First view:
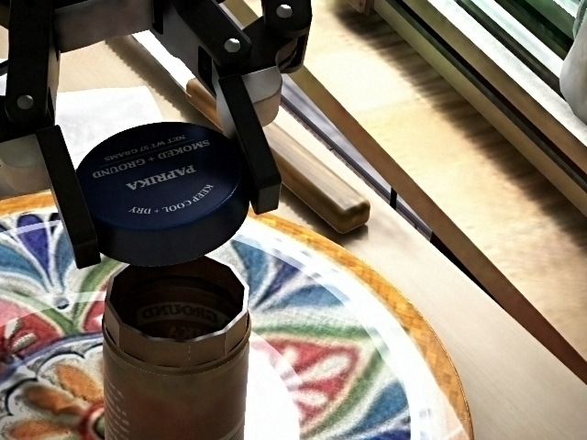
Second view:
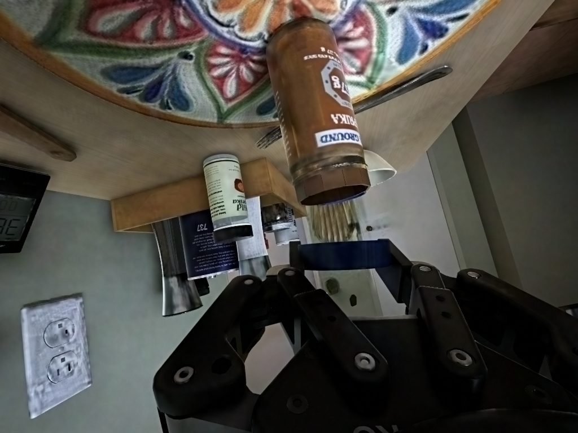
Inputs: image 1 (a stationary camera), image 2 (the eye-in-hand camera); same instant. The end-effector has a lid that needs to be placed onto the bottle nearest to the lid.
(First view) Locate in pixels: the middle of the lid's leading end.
(164, 207)
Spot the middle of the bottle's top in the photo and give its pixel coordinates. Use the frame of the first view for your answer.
(177, 293)
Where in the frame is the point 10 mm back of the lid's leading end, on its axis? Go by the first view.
(160, 182)
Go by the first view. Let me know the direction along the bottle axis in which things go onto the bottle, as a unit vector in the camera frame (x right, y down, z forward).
[-0.08, 0.78, 0.62]
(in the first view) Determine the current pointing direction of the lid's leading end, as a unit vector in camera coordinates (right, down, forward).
[0.07, 0.75, 0.66]
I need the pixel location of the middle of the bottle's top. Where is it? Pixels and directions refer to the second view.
(333, 196)
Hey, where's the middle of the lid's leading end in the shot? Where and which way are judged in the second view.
(342, 242)
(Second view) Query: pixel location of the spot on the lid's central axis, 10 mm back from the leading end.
(343, 260)
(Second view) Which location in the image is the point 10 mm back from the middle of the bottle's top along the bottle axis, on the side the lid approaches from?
(337, 212)
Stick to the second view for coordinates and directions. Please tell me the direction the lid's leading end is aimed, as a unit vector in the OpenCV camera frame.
[-0.05, -0.99, 0.13]
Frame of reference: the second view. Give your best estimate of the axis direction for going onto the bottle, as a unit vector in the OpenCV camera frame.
[-0.20, -0.97, 0.13]
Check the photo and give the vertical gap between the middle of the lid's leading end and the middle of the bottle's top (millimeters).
28
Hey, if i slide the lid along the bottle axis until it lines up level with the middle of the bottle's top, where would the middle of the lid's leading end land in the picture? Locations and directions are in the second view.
(331, 194)
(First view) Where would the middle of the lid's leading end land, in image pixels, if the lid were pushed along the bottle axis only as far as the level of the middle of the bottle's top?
(163, 280)
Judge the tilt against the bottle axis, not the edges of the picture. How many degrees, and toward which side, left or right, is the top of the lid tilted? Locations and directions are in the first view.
8.3 degrees, left
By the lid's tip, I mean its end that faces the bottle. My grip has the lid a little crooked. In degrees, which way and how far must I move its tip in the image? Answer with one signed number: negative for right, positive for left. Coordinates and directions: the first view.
8.3°
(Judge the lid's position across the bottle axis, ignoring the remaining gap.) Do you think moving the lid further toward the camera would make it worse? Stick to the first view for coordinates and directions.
No
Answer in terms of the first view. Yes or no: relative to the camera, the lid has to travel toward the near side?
Yes
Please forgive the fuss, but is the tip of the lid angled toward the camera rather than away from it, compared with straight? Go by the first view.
No
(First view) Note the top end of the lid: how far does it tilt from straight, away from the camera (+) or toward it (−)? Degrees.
-2.9°
